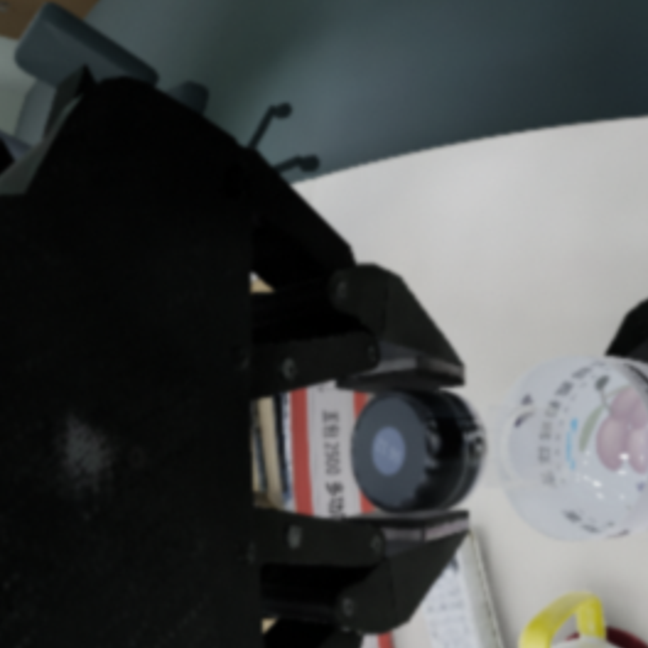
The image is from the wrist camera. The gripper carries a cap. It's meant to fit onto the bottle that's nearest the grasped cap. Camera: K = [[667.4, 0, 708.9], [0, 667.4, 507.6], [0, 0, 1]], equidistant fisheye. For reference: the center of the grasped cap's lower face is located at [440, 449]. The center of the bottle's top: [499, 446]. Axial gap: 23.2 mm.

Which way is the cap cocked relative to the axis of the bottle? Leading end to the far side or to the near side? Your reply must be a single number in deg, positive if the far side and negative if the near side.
+3
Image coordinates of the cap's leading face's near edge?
[488, 449]
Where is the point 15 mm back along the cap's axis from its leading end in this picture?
[402, 450]
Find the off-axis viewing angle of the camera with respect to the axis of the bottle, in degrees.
38
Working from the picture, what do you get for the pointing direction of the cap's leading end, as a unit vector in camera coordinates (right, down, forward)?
[0.29, -0.08, 0.95]
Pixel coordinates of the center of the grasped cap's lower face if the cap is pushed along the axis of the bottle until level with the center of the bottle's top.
[494, 449]
